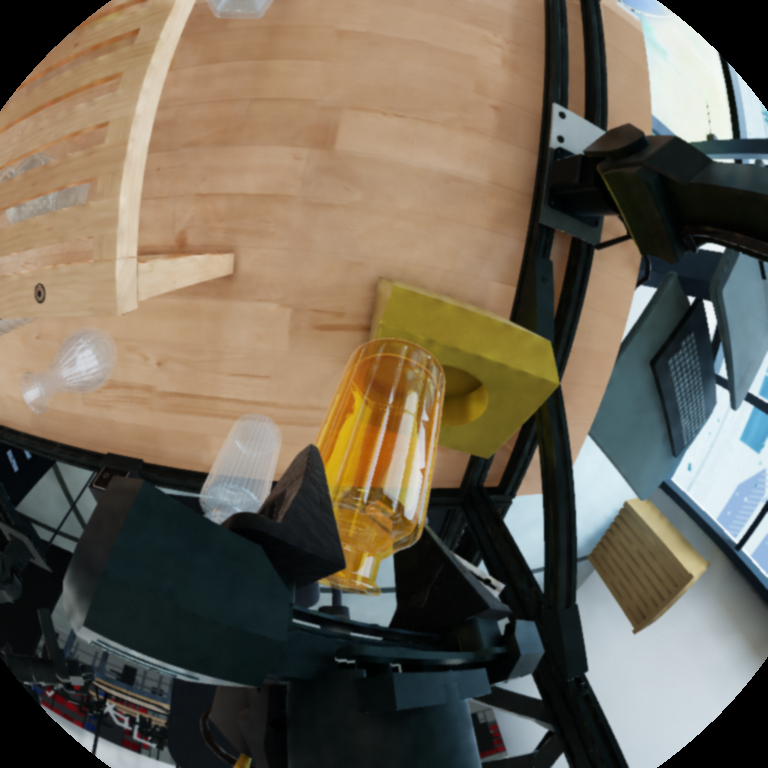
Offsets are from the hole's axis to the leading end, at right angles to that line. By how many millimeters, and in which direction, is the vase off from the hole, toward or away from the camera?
16.2 mm toward the camera

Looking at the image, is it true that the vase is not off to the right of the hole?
Yes
